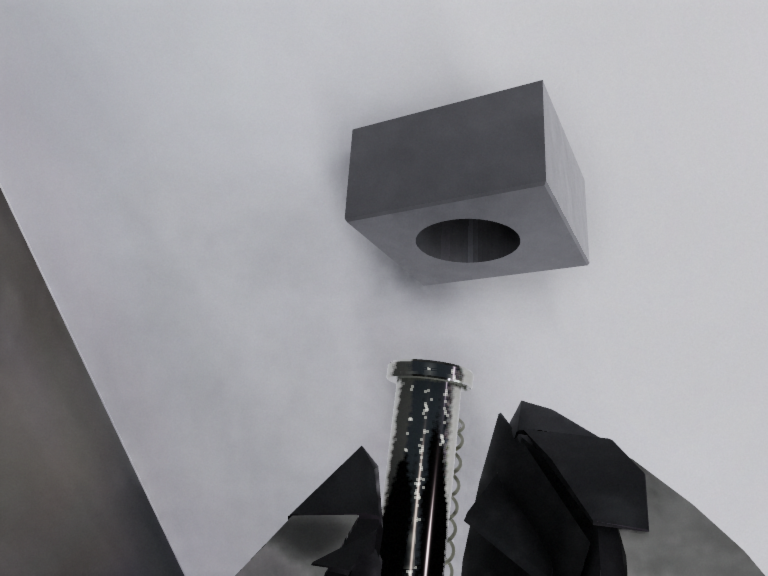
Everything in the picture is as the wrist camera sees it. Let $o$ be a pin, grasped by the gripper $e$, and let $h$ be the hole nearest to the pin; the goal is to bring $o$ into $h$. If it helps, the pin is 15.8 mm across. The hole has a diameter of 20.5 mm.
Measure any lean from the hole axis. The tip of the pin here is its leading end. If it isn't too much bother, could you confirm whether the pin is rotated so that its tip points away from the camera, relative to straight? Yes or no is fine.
No
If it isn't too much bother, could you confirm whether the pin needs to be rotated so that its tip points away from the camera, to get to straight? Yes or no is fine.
Yes
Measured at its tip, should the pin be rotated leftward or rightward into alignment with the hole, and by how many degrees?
Leftward, 4°
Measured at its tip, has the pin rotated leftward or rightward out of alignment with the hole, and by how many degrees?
Rightward, 4°
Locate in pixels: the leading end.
(430, 367)
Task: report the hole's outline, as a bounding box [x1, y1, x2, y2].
[416, 218, 520, 262]
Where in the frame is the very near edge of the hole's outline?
(469, 218)
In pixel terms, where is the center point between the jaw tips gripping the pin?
(414, 498)
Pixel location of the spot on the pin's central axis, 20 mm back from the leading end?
(418, 480)
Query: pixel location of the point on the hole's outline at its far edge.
(465, 262)
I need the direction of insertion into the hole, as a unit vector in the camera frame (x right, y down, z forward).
[0.06, -0.94, 0.35]
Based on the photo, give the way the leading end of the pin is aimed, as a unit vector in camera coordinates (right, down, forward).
[0.13, -0.95, 0.29]
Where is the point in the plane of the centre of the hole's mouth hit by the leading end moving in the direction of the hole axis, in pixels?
(435, 240)
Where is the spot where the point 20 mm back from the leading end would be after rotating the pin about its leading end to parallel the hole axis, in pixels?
(427, 481)
